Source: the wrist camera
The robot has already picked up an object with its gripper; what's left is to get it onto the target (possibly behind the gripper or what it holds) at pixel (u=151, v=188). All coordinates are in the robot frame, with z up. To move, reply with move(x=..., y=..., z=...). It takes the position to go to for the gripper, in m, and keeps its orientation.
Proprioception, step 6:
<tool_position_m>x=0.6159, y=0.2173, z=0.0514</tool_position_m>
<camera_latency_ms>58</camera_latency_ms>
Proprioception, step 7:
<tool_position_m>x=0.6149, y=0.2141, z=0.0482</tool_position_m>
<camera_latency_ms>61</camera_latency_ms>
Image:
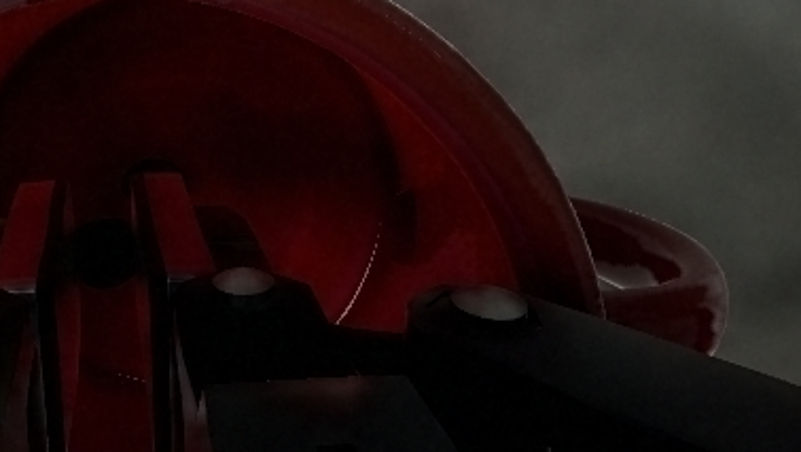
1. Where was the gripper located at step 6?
x=0.6159, y=0.2173, z=0.0514
